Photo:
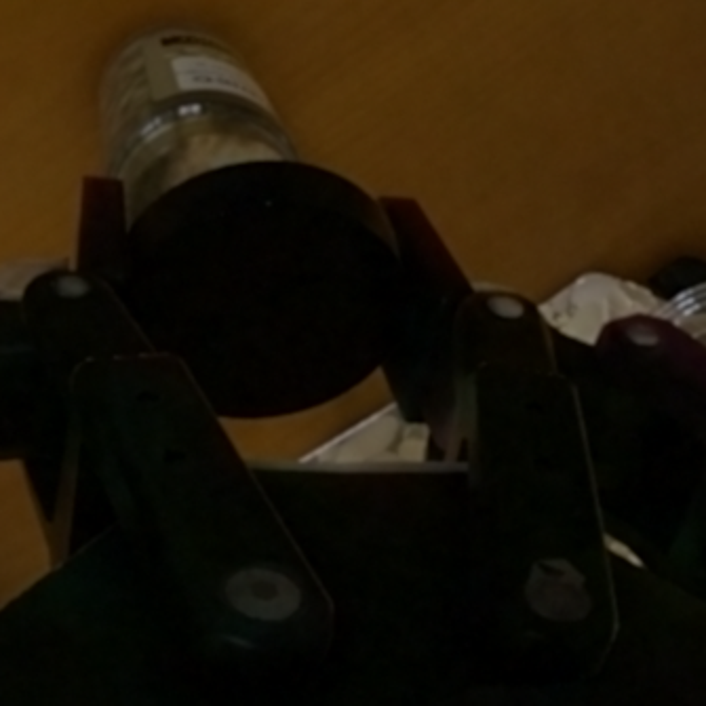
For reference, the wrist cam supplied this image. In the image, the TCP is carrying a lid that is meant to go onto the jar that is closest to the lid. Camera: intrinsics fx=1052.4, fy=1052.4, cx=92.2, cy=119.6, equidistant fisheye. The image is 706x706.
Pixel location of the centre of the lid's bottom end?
[257, 275]
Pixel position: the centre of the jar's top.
[213, 227]
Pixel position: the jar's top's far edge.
[240, 310]
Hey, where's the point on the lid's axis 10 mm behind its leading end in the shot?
[263, 320]
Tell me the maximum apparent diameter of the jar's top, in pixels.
197 px
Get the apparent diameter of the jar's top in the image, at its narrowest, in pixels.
178 px
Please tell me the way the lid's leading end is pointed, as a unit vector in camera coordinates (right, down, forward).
[0.03, -0.54, 0.84]
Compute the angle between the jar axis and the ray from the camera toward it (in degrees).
25 deg
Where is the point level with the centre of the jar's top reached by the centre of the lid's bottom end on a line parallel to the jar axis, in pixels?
[230, 199]
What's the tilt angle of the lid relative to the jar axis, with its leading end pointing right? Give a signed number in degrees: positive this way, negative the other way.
7
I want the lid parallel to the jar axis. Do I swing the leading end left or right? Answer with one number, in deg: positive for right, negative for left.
-7
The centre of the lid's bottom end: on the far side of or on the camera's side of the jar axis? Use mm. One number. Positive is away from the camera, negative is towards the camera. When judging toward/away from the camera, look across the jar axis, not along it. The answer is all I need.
-4
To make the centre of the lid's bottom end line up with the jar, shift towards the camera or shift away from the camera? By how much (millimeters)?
away, 4 mm
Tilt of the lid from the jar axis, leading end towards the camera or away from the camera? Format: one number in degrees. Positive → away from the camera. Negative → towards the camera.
-13
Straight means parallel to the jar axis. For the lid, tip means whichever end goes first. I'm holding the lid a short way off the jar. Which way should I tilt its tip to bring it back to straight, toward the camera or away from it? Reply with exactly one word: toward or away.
away
